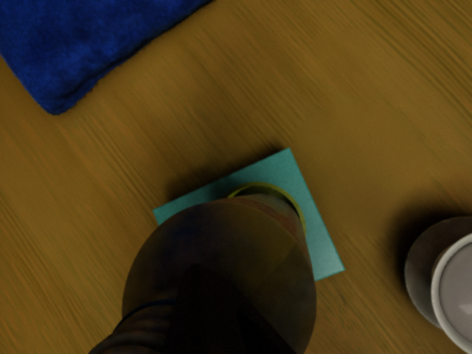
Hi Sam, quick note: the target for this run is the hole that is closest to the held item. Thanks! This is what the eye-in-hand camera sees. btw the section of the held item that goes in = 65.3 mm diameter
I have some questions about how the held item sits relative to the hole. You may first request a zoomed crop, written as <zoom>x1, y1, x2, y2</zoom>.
<zoom>180, 160, 360, 340</zoom>
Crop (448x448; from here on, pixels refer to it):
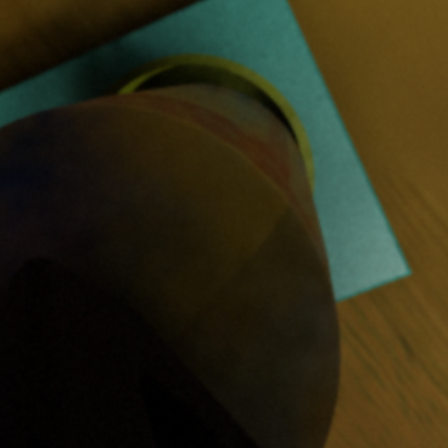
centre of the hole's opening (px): (191, 174)
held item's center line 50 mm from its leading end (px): (178, 221)
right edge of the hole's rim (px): (303, 177)
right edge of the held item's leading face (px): (308, 192)
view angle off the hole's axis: 10.7 degrees
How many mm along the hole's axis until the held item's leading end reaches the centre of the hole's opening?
Hard to tell when looking along the axis: probably 0 to 13 mm. A look from the side would help.
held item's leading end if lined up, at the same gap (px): (189, 176)
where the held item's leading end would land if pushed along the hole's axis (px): (201, 186)
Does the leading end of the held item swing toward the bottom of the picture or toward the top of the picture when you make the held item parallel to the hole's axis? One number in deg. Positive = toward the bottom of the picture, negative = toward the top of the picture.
-0.9
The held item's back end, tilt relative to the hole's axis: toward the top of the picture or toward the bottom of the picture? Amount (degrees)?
up, 0.9 degrees
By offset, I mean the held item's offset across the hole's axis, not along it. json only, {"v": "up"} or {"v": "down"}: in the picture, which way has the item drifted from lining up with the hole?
{"v": "down"}
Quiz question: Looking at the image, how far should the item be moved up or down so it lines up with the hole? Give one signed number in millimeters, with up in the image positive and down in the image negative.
+3.9 mm
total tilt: 1.0 degrees
